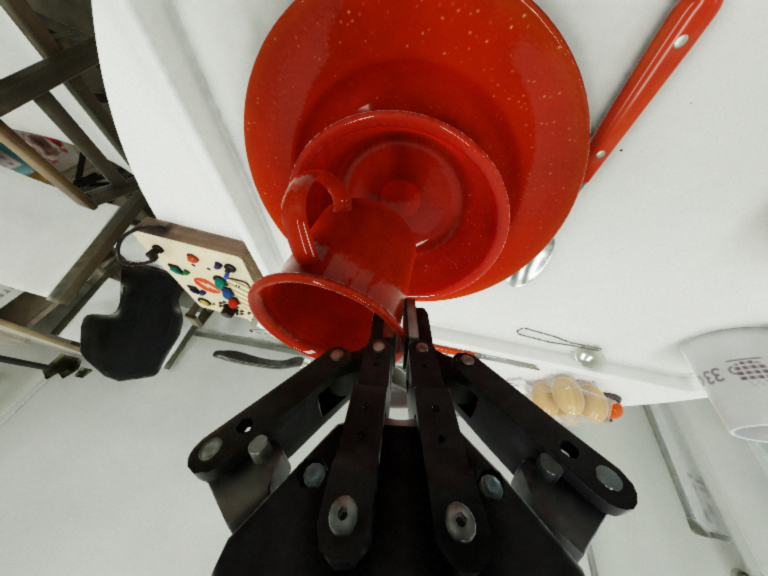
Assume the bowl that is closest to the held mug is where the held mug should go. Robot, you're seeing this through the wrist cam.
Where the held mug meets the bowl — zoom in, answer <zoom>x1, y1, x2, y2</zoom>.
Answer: <zoom>160, 0, 610, 450</zoom>
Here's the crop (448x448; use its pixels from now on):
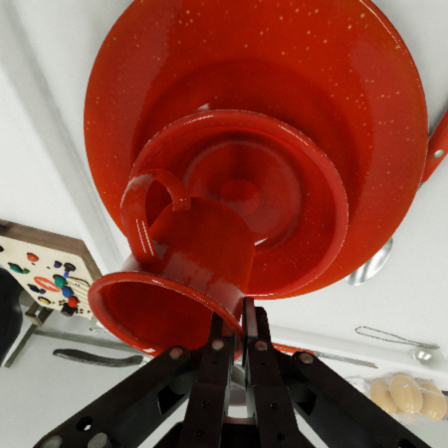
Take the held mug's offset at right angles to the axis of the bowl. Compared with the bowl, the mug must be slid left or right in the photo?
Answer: Right
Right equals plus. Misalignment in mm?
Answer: -17.2 mm
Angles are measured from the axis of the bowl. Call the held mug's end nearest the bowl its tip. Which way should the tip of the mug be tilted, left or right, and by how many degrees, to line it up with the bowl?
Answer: Left, 3 degrees
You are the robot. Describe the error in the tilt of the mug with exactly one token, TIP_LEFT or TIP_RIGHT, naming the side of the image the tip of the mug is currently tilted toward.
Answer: TIP_RIGHT
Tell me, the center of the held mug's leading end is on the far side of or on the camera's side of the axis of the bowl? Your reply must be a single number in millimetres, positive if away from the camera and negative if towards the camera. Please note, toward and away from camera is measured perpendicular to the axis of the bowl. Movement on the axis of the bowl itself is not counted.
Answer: 7.3
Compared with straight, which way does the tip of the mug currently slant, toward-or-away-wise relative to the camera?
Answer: Away from the camera
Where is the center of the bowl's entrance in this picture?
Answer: (230, 238)
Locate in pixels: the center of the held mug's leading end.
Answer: (205, 243)
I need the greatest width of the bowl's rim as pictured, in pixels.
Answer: 212 px
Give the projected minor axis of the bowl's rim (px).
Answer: 171 px
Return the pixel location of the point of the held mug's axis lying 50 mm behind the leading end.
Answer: (184, 290)
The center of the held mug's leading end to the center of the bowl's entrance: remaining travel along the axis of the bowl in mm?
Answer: 5.9 mm
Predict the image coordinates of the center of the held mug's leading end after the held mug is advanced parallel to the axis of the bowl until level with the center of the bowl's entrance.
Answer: (207, 238)
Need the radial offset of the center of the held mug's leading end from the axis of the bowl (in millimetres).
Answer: 18.7 mm
